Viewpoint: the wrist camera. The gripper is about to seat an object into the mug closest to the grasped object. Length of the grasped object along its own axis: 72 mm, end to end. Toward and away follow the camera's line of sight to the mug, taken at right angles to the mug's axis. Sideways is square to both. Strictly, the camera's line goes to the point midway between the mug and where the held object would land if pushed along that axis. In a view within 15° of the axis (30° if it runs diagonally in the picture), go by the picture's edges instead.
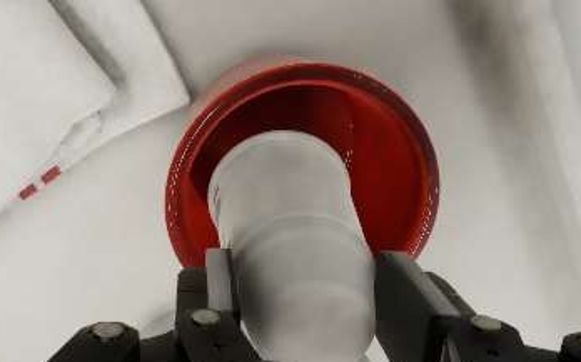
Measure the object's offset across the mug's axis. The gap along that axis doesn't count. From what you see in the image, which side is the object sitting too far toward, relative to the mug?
The left

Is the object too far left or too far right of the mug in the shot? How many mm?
Left, 5 mm

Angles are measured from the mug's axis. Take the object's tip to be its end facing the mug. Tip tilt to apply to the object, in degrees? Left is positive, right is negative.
+5°

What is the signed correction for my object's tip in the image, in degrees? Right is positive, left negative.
-5°

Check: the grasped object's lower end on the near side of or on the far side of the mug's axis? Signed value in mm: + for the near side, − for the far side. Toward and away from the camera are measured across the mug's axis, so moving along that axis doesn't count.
8

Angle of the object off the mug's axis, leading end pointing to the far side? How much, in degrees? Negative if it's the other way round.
-7

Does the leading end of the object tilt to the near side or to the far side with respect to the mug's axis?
Near side

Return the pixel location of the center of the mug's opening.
(300, 204)

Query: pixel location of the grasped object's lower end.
(278, 195)

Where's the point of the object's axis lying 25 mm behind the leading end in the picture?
(288, 235)

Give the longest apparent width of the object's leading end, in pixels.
142 px

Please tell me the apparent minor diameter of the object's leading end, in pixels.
122 px

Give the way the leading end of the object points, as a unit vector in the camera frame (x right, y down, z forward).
[0.03, -0.51, 0.86]

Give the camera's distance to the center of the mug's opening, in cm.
22.1 cm

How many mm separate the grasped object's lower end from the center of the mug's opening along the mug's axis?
4 mm

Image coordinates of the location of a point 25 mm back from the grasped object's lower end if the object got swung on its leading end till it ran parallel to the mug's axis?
(291, 222)

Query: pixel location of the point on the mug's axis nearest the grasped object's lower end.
(302, 209)

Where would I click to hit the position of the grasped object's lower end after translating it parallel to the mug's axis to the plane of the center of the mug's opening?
(276, 190)
